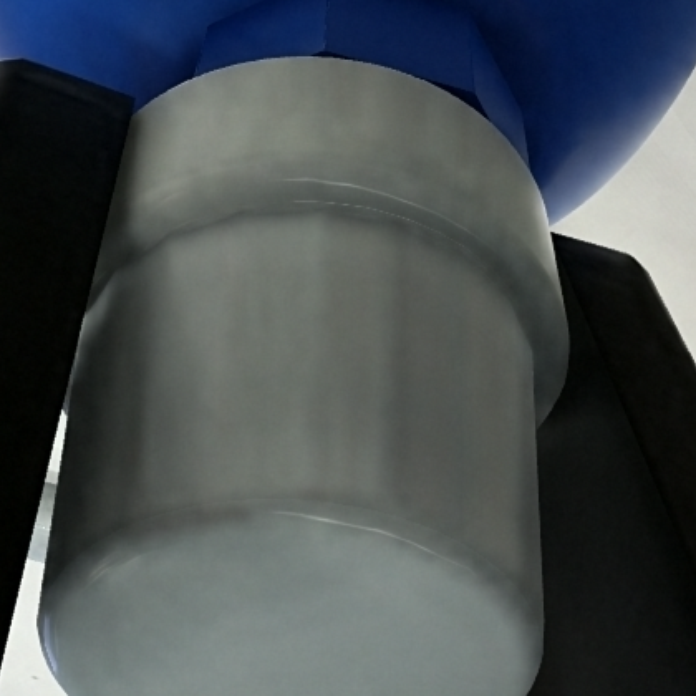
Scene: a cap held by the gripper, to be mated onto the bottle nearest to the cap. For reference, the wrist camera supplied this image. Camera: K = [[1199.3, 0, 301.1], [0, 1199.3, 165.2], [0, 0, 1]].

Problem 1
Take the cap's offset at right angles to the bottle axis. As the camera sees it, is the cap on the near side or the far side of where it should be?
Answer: the far side
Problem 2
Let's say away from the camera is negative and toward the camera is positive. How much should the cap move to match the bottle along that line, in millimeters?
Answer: +2.1 mm
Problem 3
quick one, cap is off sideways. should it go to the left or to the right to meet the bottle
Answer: to the right
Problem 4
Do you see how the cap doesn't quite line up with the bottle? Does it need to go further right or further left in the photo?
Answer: It needs to go further right.
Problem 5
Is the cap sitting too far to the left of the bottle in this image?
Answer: Yes
